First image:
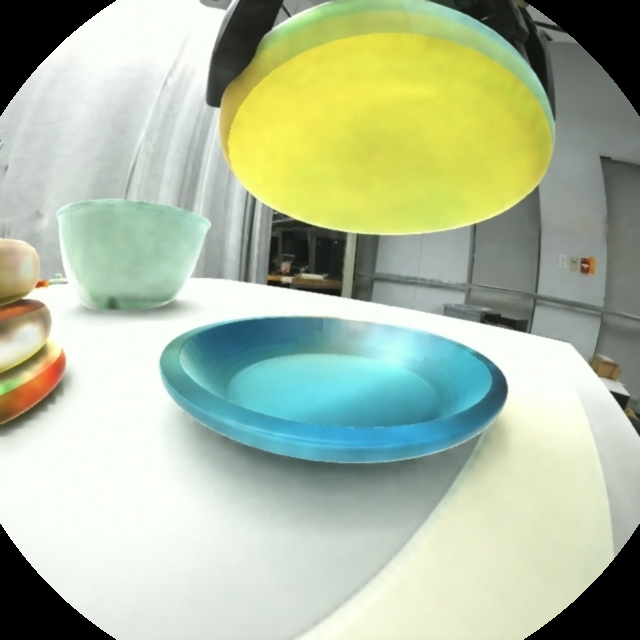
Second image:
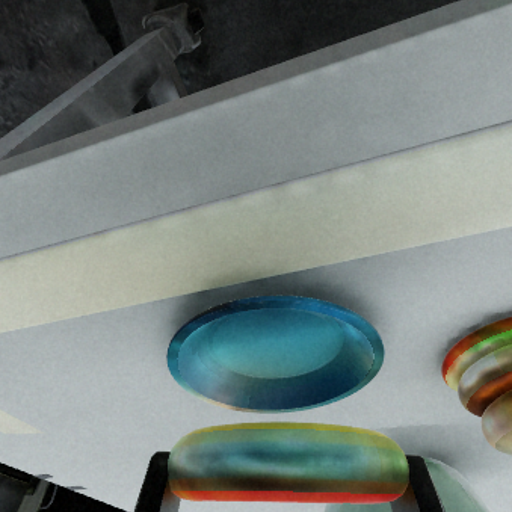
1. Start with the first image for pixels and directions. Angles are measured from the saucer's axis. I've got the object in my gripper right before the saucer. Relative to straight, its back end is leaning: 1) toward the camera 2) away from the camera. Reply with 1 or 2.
2
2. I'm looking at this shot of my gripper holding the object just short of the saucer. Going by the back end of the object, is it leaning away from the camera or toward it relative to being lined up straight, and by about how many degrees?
Away from the camera, 11.2°
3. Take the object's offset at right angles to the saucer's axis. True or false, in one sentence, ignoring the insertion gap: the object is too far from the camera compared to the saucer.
False, it is not too far from the camera.
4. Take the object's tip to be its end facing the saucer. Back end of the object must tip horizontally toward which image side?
Right
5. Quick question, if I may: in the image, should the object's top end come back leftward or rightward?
It should come back 8.1° rightward.
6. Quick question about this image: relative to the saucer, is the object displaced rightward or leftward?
It's displaced rightward.
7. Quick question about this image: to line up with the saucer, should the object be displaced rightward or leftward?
It should be displaced leftward.
